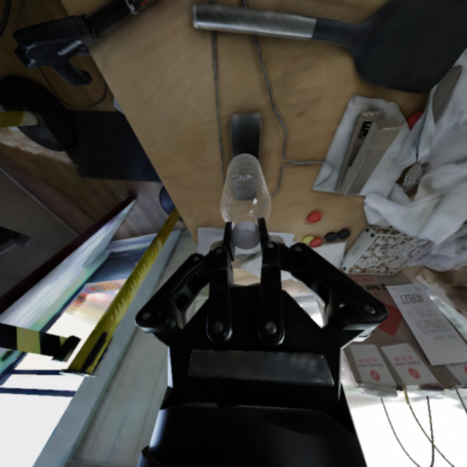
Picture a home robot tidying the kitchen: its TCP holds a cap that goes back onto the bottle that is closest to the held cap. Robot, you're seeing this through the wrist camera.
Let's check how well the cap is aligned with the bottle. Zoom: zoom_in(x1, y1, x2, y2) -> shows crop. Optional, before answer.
zoom_in(180, 170, 280, 270)
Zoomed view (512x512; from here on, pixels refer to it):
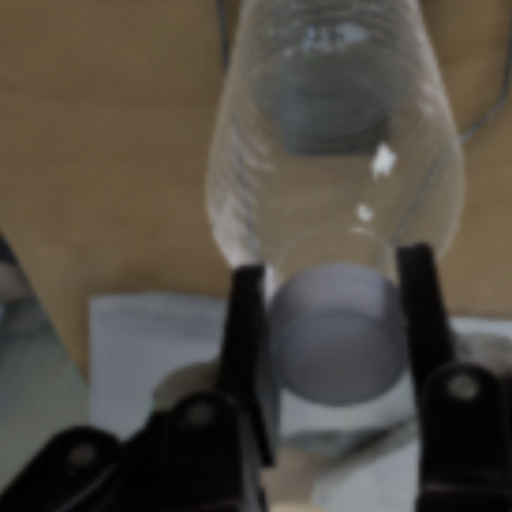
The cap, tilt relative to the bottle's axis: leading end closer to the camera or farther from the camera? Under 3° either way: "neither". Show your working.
If it were straight, the cap would be seen about 39° from end-on
It's seen about 40° from end-on
Its rear end leans 40 - 39 = 1° farther from the camera, so its leading end points closer to the camera
So: neither
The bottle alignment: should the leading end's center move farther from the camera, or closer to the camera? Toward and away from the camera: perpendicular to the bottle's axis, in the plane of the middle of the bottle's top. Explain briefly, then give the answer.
Leading end at (337, 319), bottle at (336, 283)
Gap along the axis ≈ 10.1 mm
Pushed straight on, it lands at (336, 289)
Its miss has a component of 5.8 px farther from the camera
Scale that way ≈ 3.86 px/mm
Offset = 5.8 / 3.86 = 1.5 mm
So: Closer
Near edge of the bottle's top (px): (334, 226)
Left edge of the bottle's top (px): (269, 285)
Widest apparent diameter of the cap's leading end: 143 px
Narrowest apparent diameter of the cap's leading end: 108 px
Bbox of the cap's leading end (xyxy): [266, 262, 409, 371]
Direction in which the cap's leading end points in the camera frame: [0.05, -0.65, 0.76]
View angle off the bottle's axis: 37°
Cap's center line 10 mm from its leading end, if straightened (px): (338, 353)
